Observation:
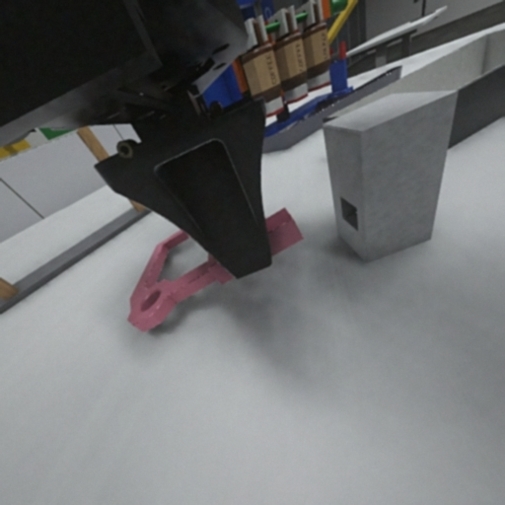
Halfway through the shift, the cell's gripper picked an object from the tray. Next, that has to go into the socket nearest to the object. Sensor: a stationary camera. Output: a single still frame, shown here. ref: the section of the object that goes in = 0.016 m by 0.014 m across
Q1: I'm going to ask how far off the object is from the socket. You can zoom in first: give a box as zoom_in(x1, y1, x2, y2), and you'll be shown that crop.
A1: zoom_in(250, 140, 390, 280)
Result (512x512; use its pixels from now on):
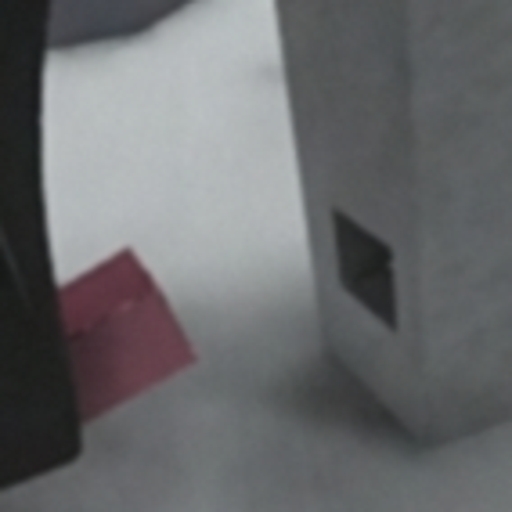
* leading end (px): (163, 301)
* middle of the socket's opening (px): (363, 268)
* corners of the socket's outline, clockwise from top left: (331, 205), (391, 248), (397, 335), (340, 285)
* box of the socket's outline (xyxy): [331, 205, 397, 335]
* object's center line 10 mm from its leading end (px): (103, 336)
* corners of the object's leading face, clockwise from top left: (128, 244), (159, 285), (199, 361), (166, 314)
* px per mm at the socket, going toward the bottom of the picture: 6.7
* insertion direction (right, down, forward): [0.93, -0.37, -0.08]
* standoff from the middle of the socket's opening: 29.7 mm
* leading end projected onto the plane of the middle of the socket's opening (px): (357, 223)
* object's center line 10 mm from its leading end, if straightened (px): (99, 327)
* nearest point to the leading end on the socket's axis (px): (175, 343)
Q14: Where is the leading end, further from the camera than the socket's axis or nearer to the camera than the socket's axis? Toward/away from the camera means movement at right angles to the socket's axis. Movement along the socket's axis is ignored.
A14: nearer
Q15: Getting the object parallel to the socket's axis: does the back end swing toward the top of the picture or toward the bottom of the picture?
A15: up
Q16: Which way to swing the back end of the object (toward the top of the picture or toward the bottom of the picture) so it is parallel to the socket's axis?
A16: up
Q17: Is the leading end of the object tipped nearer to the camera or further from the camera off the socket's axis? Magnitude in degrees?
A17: 5° nearer
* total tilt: 10°
